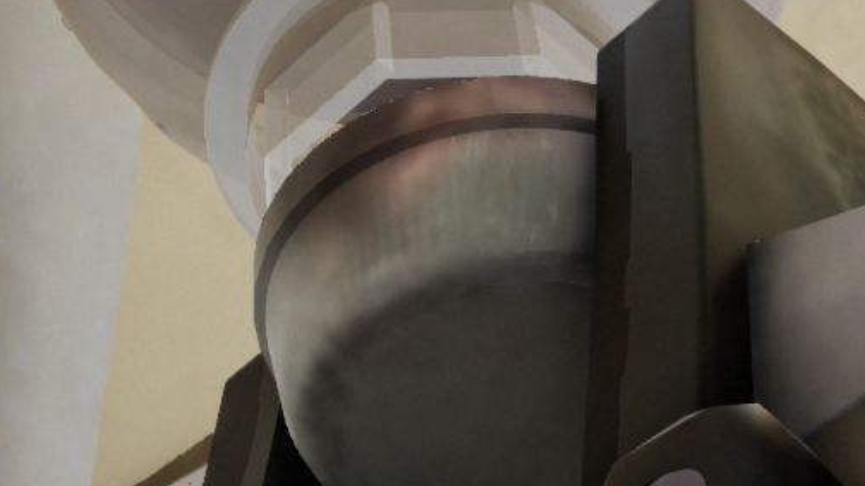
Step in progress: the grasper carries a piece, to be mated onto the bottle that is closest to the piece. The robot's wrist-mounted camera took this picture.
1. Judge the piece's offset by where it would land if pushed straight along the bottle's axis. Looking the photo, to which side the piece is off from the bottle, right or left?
Right
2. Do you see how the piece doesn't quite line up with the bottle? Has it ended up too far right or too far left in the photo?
It's ended up too far right.
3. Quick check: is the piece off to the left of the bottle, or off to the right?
It's off to the right.
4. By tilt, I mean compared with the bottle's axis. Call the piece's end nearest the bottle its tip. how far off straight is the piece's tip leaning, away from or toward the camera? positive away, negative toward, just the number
-5°
